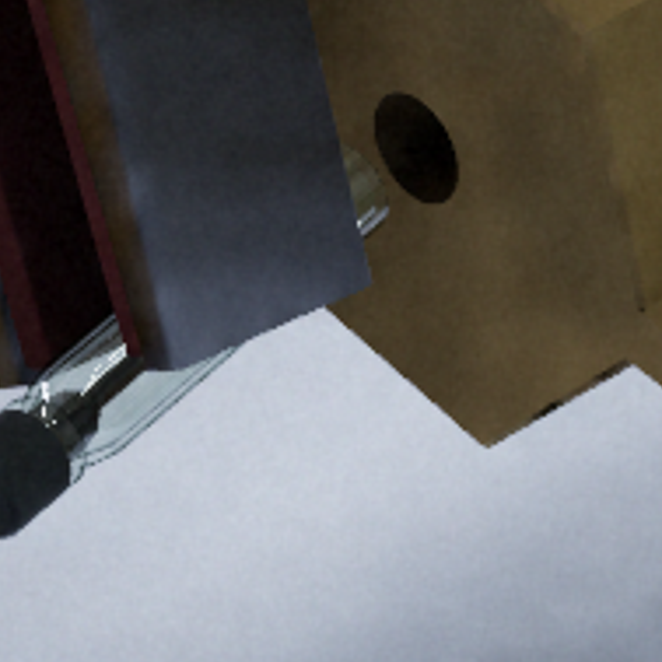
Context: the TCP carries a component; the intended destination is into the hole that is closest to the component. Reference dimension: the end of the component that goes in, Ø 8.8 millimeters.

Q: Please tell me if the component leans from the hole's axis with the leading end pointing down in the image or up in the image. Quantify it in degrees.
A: 10° up
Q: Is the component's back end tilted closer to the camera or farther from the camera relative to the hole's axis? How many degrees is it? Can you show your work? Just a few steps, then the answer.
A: If it were straight, the component would be seen about 56° from end-on
It's seen about 51° from end-on
Its back end leans 56 - 51 = 5° closer to the camera, so its leading end points farther from the camera
Final answer: 5° closer
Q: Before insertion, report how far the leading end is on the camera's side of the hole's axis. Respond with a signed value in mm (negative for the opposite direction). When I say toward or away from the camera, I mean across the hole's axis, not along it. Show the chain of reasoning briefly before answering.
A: Leading end at (347, 182), hole at (415, 148)
Gap along the axis ≈ 7.9 mm
Pushed straight in, it lands at (419, 143)
Its miss has a component of 5.5 px closer to the camera
Scale that way ≈ 7.18 px/mm
Offset = 5.5 / 7.18 = 0.8 mm
Final answer: 0.8
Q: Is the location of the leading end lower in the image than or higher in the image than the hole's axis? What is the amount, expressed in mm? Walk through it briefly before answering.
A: Leading end at (347, 182), hole at (415, 148)
Gap along the axis ≈ 7.9 mm
Pushed straight in, it lands at (419, 143)
Its miss has a component of 3.0 px up in the image
Scale that way ≈ 12.48 px/mm
Offset = 3.0 / 12.48 = 0.2 mm
Final answer: 0.2 mm higher
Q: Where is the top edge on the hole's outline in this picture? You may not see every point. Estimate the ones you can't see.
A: (386, 94)
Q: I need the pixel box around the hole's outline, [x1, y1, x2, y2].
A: [374, 92, 458, 204]
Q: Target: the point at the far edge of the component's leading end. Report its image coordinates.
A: (316, 199)
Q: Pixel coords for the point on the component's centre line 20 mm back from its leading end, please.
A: (195, 311)
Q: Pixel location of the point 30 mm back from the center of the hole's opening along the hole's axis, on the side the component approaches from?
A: (136, 298)
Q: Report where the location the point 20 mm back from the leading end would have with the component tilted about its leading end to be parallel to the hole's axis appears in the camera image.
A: (159, 282)
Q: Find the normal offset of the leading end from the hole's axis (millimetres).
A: 0.8
